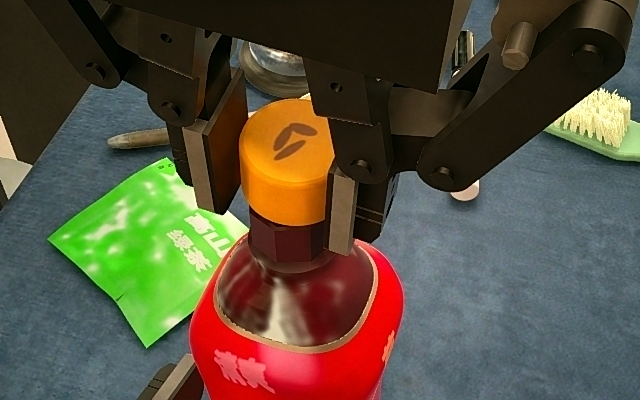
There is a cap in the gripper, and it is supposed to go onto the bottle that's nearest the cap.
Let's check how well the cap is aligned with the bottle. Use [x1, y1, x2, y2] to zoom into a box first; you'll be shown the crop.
[190, 100, 370, 280]
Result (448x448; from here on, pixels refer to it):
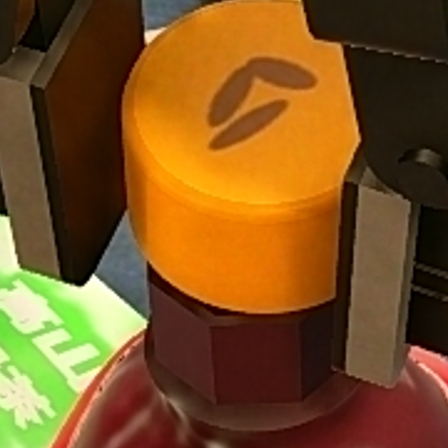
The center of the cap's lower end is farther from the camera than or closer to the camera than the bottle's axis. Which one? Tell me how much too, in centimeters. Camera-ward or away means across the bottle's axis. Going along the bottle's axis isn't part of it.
Farther, 0.21 cm
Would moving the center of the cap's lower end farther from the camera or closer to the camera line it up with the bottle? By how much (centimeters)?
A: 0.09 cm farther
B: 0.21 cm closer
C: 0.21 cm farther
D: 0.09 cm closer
B
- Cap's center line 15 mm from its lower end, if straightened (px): [261, 104]
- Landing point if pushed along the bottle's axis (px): [266, 228]
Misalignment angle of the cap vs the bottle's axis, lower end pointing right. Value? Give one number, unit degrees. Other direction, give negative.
-1
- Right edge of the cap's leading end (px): [402, 195]
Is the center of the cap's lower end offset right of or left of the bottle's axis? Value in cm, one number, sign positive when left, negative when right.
-0.17
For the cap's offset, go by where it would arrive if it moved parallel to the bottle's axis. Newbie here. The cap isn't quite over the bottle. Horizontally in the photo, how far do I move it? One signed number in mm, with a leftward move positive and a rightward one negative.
+1.7 mm
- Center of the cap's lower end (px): [265, 200]
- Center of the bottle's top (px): [252, 243]
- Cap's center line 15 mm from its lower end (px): [264, 115]
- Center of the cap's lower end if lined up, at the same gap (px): [250, 215]
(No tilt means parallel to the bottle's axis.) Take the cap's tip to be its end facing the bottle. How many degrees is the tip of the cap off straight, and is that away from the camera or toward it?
6°, away from the camera
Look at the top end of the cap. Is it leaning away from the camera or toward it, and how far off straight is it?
Toward the camera, 6 degrees
